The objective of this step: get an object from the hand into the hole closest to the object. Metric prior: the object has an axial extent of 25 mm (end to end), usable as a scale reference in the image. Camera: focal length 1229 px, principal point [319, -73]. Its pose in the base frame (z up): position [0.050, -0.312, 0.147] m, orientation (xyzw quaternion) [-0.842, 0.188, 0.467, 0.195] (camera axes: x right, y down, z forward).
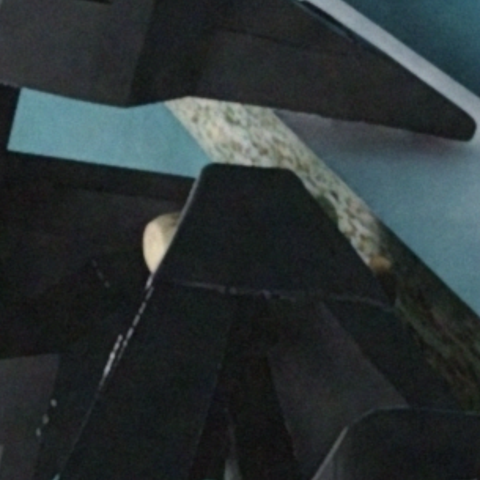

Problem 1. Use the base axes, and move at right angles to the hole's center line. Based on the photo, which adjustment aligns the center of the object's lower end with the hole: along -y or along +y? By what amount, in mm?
7.8 mm -y
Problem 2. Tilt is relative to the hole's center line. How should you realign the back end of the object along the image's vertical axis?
Tilt it up
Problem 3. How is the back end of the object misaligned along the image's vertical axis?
Tilted down
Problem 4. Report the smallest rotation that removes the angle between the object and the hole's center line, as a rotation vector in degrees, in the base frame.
[-9, 4, 0]
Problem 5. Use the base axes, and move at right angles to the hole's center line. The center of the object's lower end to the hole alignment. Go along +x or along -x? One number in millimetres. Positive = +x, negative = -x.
-2.6
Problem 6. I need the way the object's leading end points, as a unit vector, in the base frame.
[0.07, 0.16, -0.99]
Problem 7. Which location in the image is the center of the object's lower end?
[328, 220]
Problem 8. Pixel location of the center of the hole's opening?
[379, 286]
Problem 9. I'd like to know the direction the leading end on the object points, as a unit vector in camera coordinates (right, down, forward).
[0.86, -0.02, 0.51]
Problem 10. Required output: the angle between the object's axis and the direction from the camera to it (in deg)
59.9
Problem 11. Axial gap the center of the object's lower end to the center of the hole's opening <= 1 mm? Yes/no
No
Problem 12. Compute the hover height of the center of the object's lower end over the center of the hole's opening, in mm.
8.2
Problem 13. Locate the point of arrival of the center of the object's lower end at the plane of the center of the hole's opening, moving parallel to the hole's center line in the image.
[380, 222]
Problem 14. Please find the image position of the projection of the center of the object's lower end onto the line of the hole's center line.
[326, 285]
